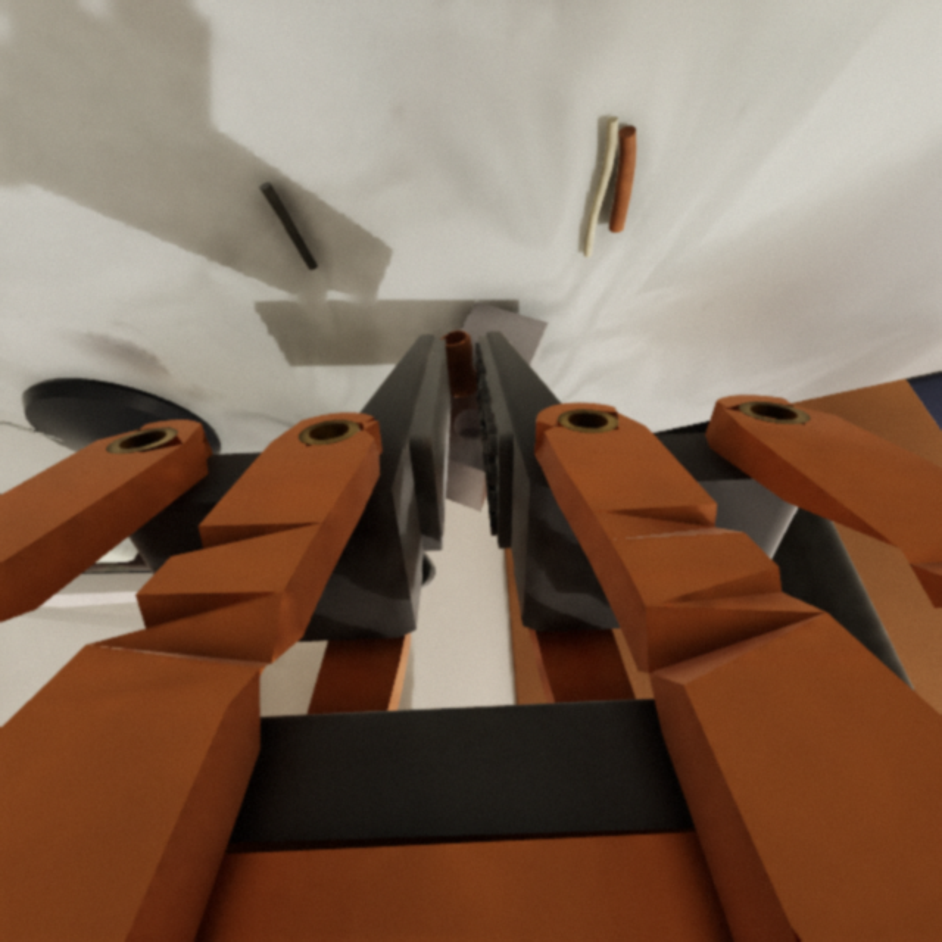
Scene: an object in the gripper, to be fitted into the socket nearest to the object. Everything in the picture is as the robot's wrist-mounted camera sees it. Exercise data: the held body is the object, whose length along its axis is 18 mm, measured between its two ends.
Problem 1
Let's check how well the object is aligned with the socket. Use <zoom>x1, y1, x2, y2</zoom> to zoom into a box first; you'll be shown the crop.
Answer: <zoom>400, 280, 570, 450</zoom>
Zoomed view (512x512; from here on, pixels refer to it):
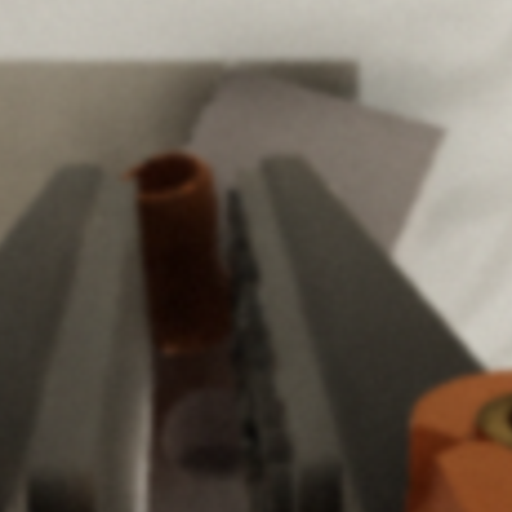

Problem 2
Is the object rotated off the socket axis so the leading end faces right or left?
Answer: right

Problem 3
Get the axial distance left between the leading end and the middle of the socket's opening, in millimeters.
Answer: 3.7

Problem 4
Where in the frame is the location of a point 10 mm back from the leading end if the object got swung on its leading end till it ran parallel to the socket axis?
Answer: [194, 263]

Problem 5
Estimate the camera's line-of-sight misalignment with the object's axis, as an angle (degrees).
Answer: 52

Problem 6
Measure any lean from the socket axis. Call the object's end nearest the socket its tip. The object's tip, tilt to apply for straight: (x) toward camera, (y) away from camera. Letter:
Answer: y

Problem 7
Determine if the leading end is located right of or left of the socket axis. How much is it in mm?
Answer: 2.2 mm left

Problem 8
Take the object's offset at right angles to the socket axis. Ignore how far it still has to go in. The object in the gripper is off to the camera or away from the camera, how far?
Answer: Away from the camera, 9.1 mm.

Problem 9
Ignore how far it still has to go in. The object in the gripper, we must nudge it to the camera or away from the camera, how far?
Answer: To the camera, 9.1 mm.

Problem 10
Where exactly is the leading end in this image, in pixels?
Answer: [195, 332]

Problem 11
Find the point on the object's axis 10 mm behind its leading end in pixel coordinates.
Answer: [178, 247]

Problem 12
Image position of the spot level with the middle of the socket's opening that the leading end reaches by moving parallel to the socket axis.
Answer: [195, 355]

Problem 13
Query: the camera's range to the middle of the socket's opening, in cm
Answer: 11.3 cm
